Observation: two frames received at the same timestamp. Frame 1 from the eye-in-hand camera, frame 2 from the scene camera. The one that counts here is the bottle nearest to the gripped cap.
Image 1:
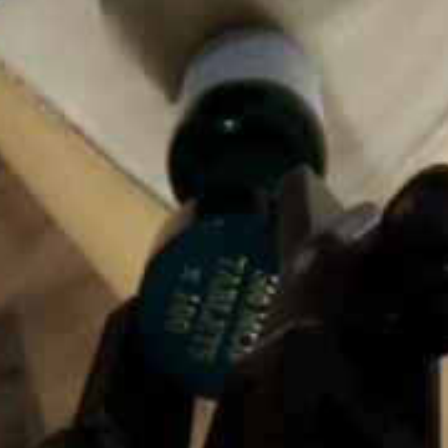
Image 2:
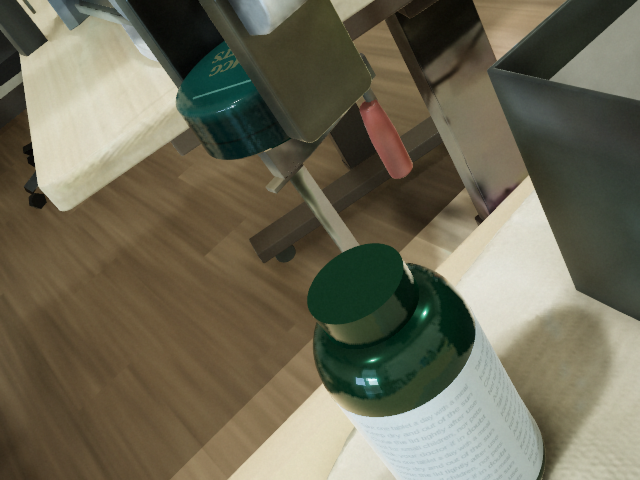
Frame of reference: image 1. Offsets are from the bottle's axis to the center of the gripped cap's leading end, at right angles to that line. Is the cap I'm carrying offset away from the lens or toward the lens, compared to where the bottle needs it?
It's offset toward the lens.

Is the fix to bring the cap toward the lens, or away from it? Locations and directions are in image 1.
Away from the lens, 8.3 mm.

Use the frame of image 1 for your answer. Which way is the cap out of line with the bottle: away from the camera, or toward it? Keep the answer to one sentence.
It is out of line toward the camera.
